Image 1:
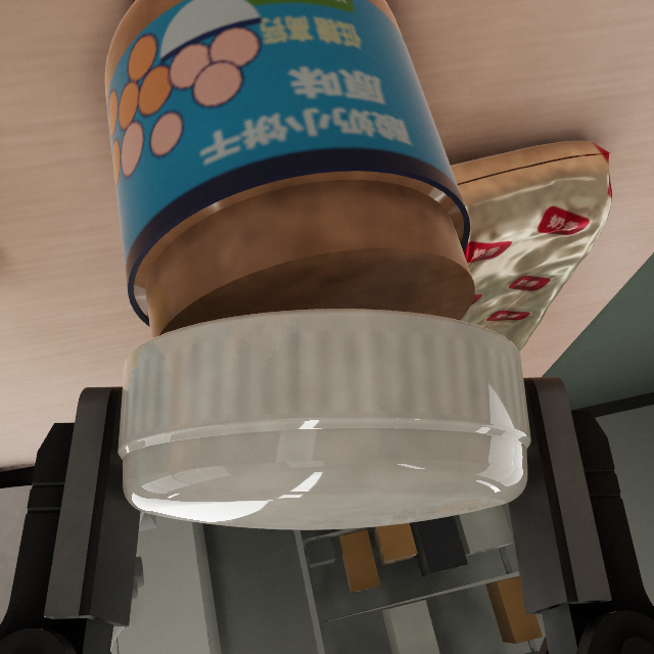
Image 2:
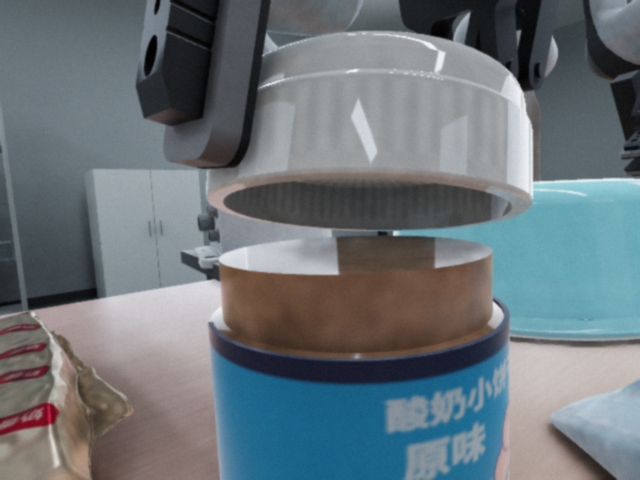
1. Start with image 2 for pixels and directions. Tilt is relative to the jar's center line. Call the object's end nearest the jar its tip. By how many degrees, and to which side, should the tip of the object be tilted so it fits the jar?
3.7° to the right

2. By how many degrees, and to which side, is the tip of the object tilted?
3.7° to the left

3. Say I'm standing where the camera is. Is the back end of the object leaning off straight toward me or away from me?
Away

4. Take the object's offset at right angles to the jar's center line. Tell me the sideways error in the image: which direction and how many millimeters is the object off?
Right, 2.6 mm

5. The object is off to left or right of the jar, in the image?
Right

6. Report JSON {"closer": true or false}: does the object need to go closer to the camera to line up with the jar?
{"closer": false}

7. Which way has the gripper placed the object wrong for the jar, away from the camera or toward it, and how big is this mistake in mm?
Toward the camera, 1.3 mm.

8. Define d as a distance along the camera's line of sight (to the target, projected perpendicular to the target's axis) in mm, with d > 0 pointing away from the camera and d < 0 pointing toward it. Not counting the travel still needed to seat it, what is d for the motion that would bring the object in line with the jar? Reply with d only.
1.3
